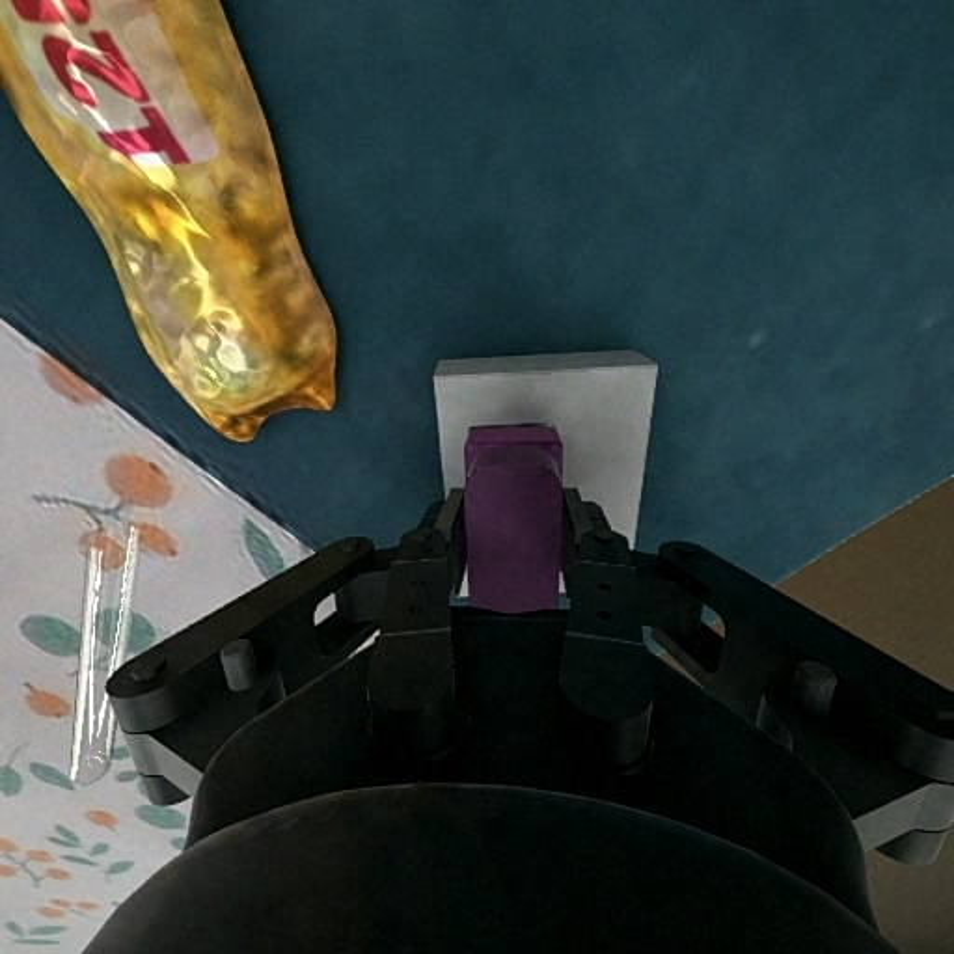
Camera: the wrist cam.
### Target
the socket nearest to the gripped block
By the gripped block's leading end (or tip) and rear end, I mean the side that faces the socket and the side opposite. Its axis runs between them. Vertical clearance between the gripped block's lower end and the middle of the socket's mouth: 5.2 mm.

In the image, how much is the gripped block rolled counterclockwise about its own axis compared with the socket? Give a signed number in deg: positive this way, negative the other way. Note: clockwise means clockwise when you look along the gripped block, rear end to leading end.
-1
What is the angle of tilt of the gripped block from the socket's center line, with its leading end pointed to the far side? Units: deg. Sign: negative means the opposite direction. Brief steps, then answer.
If it were straight, the gripped block would be seen about 31° from end-on
It's seen about 24° from end-on
Its rear end leans 31 - 24 = 7° to the near side, so its leading end points to the far side
Answer: +7
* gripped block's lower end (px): (513, 508)
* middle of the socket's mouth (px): (513, 501)
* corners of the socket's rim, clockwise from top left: (466, 426), (556, 422), (552, 565), (476, 568)
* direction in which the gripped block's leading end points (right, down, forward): [0.08, -0.33, 0.94]
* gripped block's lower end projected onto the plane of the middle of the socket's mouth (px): (512, 501)
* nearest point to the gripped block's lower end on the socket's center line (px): (514, 508)
